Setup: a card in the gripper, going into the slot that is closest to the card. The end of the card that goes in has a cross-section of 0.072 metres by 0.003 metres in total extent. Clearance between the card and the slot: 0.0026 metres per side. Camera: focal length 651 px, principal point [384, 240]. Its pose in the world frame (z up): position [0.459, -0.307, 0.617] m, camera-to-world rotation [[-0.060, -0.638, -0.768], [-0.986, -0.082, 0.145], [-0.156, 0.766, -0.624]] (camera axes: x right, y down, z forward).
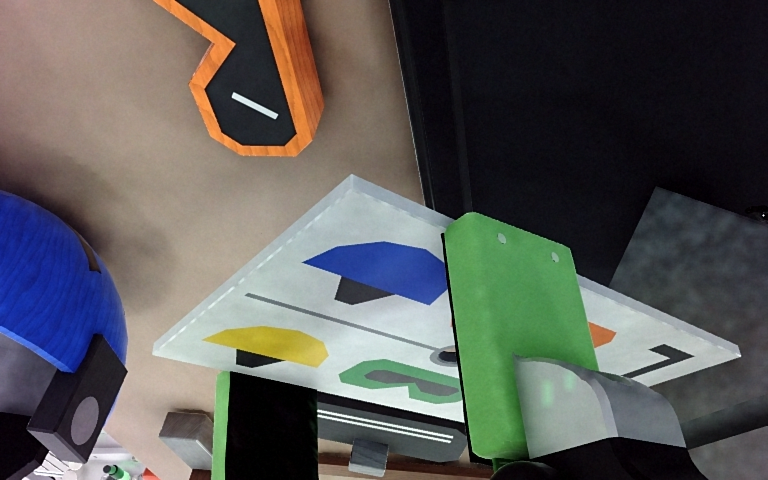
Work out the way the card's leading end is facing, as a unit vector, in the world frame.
[-0.66, -0.72, -0.22]
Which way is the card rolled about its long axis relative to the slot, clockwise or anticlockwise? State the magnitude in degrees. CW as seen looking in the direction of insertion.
0°
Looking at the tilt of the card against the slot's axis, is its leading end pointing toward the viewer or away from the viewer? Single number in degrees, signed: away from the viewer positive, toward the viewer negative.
14
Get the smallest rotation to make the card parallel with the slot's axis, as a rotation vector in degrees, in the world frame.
[-11, 7, 8]
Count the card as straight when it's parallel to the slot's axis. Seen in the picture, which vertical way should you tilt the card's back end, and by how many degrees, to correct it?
Up, 6°
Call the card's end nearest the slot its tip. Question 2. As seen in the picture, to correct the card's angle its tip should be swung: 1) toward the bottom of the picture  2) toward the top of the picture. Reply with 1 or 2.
1
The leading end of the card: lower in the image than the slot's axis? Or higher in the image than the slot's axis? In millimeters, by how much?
Lower, 0.4 mm
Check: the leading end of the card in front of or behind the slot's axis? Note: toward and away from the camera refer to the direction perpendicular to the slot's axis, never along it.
Behind
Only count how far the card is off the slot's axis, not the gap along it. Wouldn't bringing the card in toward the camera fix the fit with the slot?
Yes
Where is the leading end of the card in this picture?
[607, 394]
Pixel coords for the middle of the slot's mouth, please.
[693, 433]
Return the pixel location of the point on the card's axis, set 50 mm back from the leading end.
[474, 354]
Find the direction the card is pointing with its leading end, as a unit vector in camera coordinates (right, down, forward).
[0.79, 0.31, 0.54]
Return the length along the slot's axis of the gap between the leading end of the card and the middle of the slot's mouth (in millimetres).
31.7 mm
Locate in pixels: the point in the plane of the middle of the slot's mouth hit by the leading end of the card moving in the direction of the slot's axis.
[691, 434]
